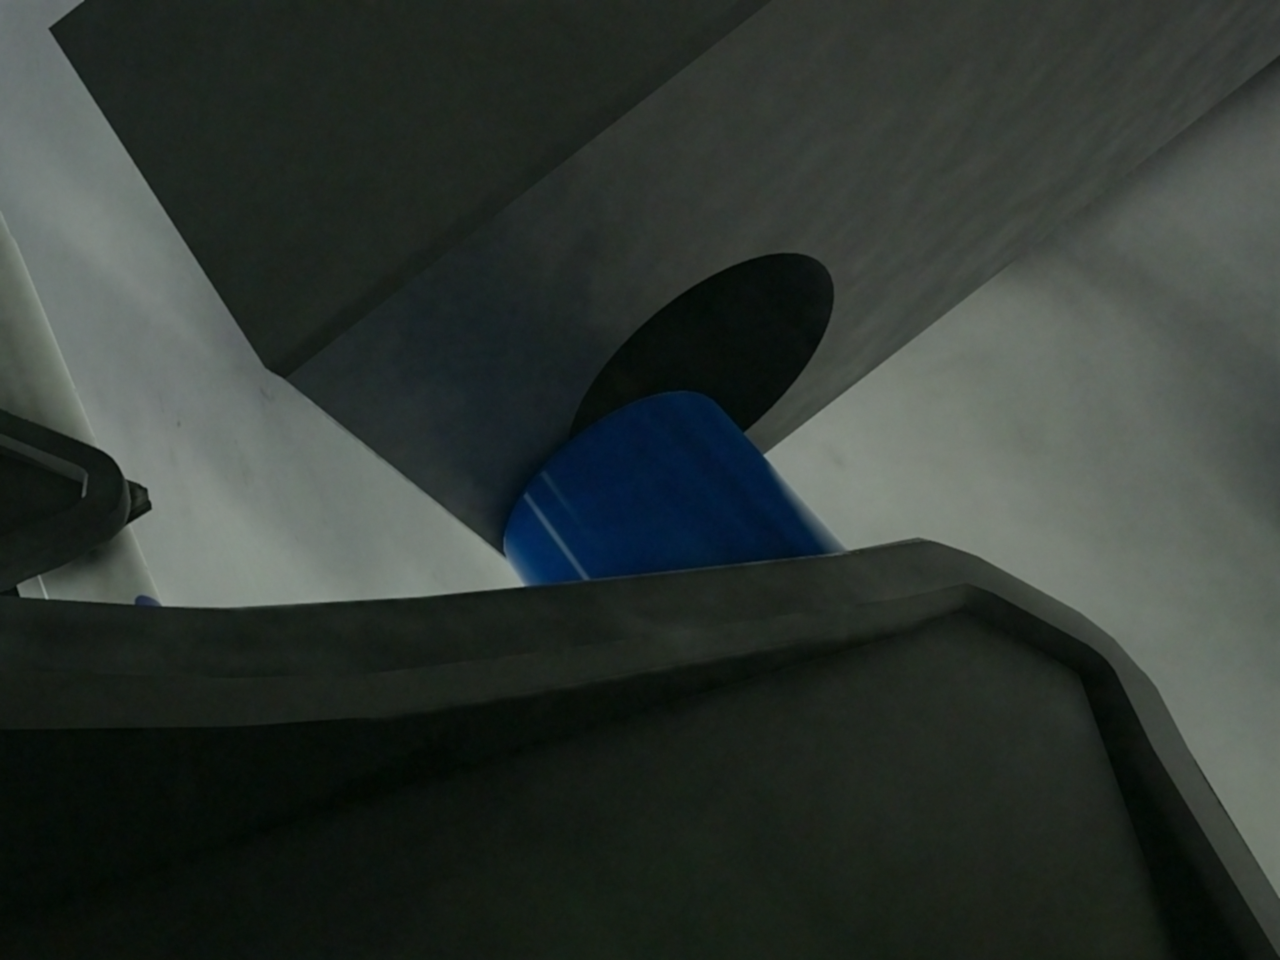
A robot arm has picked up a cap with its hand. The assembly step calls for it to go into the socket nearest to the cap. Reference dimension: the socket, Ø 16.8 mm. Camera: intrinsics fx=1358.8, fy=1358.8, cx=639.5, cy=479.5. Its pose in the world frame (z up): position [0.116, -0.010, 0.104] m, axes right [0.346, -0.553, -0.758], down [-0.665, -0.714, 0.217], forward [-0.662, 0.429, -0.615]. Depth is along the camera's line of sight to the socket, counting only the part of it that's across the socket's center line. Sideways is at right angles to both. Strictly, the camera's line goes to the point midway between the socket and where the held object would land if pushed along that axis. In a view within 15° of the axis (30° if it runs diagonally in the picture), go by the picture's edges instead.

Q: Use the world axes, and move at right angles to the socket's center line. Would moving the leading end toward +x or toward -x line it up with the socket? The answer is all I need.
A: +x

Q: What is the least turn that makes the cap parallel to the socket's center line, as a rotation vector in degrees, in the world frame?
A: [1, 0, 0]

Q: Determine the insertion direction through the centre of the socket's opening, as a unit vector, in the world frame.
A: [0.00, 1.00, 0.00]

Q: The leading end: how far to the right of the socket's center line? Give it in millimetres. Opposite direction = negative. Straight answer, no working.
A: -7

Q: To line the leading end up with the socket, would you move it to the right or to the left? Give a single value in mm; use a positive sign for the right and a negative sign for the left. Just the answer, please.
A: 7

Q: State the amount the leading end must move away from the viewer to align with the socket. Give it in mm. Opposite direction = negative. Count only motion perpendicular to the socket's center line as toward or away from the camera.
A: -3

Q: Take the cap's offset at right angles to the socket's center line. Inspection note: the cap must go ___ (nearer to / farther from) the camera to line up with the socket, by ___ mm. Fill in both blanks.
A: Nearer to, 3 mm

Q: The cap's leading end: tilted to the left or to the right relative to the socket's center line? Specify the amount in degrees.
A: 0°

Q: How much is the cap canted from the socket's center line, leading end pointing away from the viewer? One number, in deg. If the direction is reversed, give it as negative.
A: 1

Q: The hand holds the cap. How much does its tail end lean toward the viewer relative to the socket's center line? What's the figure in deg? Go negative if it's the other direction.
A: 1

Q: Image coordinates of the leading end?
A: x=613, y=483

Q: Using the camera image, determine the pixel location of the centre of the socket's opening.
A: x=704, y=379

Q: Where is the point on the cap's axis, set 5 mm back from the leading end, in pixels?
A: x=664, y=551

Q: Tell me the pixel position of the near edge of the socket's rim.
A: x=659, y=309

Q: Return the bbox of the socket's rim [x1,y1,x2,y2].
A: [567, 252, 833, 491]

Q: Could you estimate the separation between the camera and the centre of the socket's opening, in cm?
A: 7.1 cm

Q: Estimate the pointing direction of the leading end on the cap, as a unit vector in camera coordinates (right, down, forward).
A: [-0.55, -0.71, 0.44]

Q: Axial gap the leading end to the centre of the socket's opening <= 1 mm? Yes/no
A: Yes

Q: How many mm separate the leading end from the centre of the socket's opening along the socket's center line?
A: 0 mm

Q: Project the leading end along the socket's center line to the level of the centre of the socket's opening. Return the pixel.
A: x=611, y=481

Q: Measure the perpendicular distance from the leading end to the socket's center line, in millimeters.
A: 8
